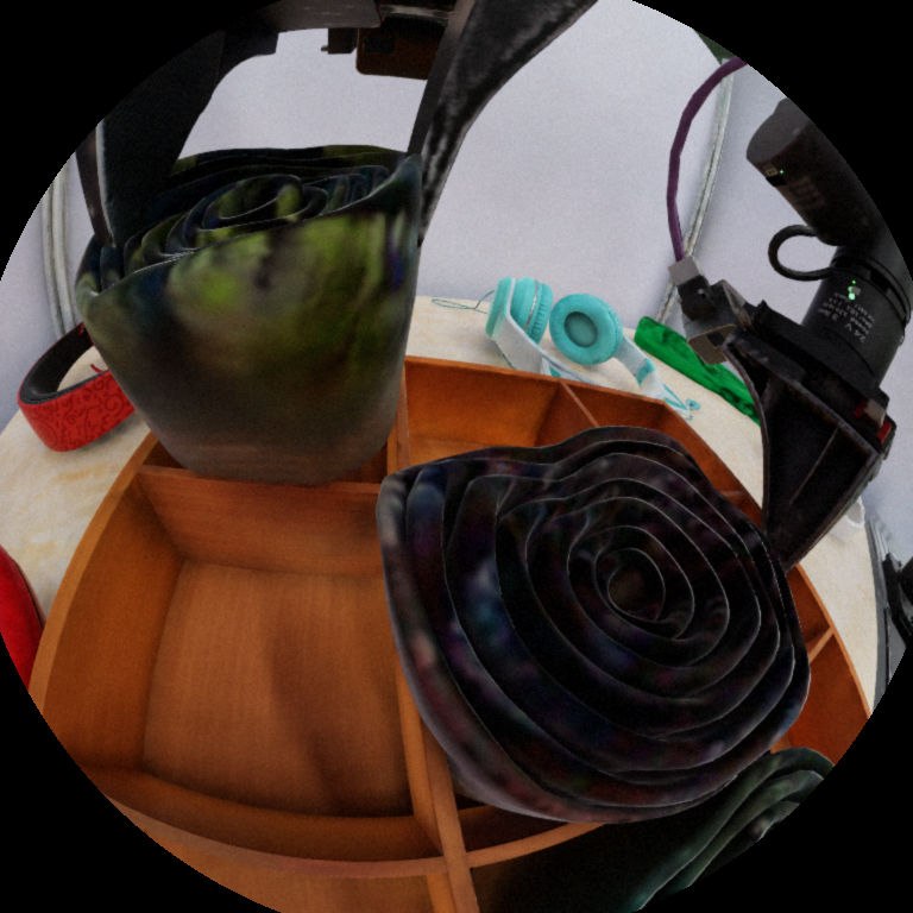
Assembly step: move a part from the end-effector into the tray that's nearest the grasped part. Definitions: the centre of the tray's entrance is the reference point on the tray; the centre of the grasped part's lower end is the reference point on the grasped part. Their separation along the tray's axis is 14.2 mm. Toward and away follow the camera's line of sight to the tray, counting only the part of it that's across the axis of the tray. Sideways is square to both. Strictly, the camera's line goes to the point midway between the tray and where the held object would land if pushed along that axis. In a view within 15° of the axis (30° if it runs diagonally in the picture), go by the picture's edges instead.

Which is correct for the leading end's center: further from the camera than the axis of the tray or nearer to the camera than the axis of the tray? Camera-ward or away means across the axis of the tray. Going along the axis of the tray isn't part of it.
Nearer

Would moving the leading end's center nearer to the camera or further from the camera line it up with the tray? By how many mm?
Further, 5.5 mm
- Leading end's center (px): (279, 369)
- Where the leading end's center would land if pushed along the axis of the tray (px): (282, 406)
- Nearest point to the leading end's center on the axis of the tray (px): (285, 361)
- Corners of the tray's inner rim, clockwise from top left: (233, 351), (397, 359), (399, 485), (140, 465)

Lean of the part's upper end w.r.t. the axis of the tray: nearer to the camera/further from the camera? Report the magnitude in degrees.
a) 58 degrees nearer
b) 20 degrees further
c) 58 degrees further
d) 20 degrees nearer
d

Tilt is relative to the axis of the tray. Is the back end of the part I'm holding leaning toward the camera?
Yes.
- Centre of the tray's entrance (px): (287, 397)
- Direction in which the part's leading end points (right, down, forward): [-0.23, 0.49, 0.84]
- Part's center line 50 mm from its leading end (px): (254, 223)
